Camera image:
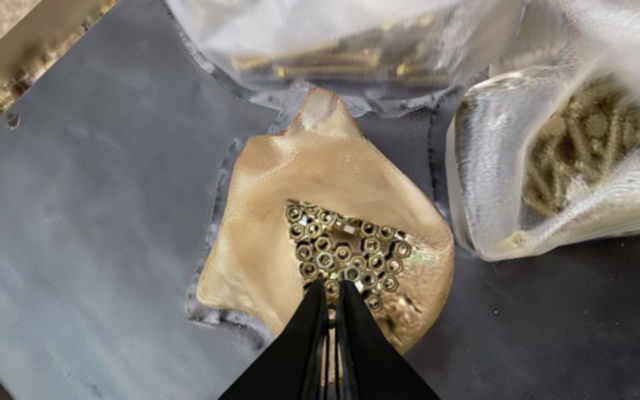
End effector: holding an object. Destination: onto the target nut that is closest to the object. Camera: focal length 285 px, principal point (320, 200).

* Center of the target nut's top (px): (332, 288)
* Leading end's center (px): (331, 312)
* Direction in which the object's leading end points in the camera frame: [0.04, 0.04, 1.00]
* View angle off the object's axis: 19.0 degrees
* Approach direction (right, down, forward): [0.05, 0.13, 0.99]

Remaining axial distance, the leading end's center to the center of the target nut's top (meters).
Unclear when looking along the axis: probably 0.026 to 0.041 m. A look from the side would help.
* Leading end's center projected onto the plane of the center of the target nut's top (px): (331, 293)
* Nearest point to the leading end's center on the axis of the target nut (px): (331, 306)

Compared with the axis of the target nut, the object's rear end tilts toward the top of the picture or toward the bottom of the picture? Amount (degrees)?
Hard to tell from this view: probably between 9.0 degrees up and 20.0 degrees down. A closer look or another angle would help.

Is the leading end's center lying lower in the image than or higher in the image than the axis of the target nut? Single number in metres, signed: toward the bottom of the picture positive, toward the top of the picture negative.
0.002

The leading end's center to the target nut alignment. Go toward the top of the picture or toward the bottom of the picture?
Up

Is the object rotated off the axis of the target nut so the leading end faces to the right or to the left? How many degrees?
Unclear from this view: probably between 13.0 degrees left and 17.0 degrees right. I'd look again from closer, or from another side.
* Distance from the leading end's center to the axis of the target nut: 0.002 m
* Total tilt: 4.7 degrees
